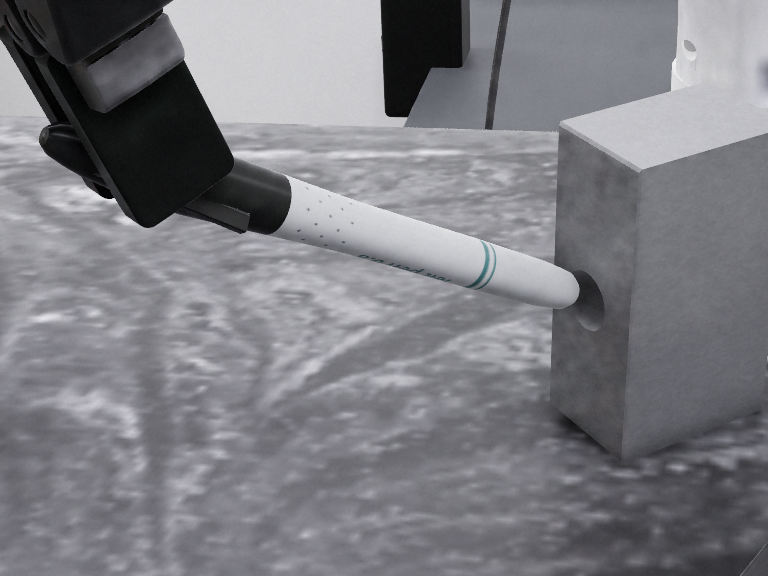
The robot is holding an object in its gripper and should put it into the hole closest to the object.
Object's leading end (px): [571, 292]
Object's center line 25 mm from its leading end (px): [494, 269]
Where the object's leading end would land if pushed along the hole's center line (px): [582, 289]
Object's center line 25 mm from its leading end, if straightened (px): [479, 322]

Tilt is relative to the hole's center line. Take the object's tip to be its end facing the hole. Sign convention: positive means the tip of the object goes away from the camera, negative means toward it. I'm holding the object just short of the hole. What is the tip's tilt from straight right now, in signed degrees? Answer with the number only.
20

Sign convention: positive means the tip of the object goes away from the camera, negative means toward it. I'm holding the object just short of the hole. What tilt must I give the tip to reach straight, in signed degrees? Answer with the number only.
-20

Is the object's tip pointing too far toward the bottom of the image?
Yes

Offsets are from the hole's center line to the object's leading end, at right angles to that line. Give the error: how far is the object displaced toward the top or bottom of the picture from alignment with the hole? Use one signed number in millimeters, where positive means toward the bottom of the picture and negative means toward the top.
-2.7 mm

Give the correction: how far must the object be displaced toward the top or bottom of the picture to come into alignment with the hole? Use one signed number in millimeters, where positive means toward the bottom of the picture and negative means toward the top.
+2.7 mm
